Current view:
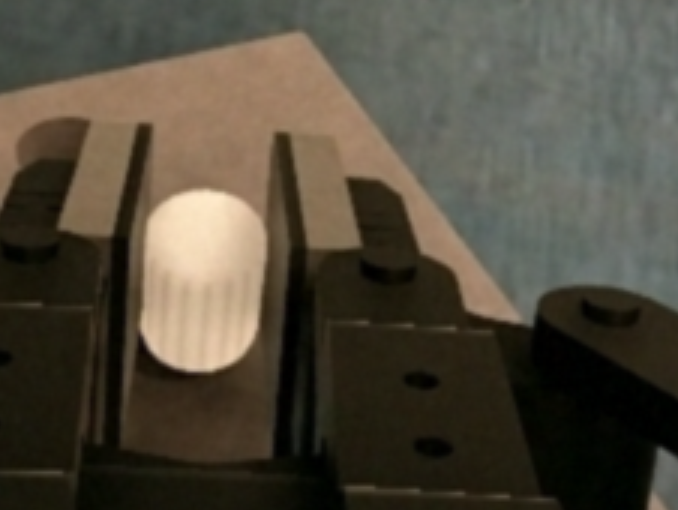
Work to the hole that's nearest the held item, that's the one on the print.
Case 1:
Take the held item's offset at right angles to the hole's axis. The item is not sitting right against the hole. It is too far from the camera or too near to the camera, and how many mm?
Too near to the camera, by 4 mm.
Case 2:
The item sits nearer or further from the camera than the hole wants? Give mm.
Nearer, 4 mm.
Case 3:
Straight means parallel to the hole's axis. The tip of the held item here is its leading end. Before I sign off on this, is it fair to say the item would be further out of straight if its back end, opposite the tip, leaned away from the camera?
No
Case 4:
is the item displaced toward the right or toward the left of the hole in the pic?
toward the right
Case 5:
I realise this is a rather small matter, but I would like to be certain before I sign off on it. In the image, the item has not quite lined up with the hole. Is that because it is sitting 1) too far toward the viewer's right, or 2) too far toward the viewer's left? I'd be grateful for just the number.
1
